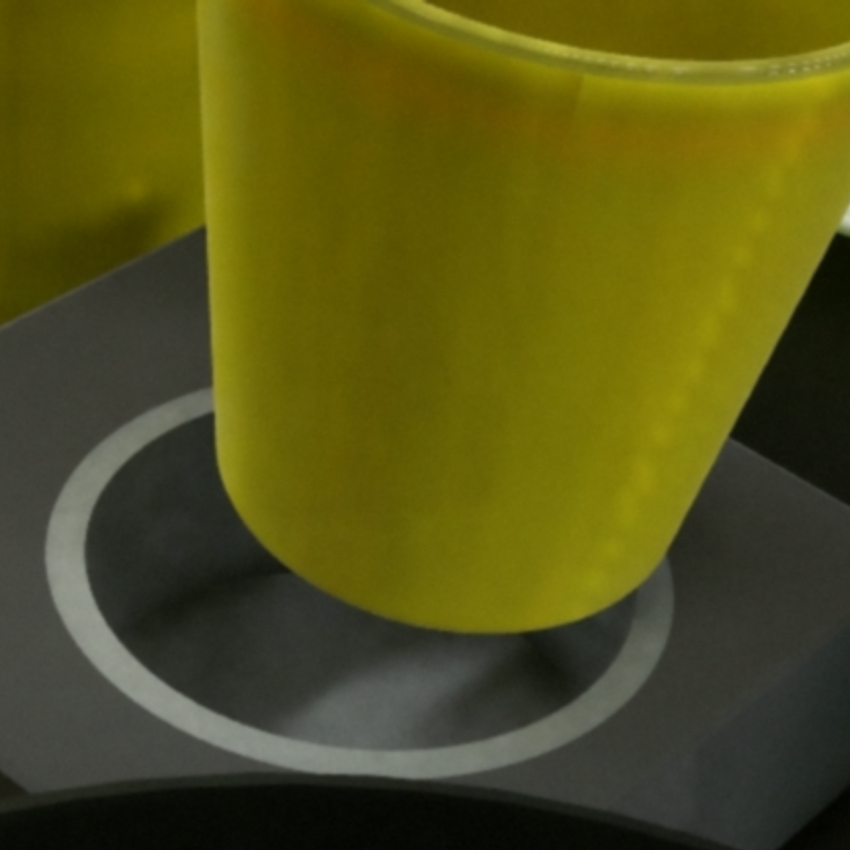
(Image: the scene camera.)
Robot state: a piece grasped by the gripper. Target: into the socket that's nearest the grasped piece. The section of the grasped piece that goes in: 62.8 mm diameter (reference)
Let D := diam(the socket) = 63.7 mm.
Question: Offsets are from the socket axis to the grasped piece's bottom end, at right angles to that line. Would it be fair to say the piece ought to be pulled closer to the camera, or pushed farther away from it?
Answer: pulled
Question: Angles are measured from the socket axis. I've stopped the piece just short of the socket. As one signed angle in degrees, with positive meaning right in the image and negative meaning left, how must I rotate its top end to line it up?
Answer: -3°
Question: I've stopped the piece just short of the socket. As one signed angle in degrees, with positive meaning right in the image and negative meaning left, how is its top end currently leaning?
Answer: 3°
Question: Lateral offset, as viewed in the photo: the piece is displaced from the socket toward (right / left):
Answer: Right
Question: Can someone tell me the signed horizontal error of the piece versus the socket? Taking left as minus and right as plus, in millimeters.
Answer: +8.4 mm
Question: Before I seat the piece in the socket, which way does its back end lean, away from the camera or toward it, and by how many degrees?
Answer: Toward the camera, by 3 degrees.
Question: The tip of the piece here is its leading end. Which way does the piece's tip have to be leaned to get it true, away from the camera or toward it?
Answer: Toward
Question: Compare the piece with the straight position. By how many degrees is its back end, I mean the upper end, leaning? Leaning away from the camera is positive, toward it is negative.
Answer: -3°
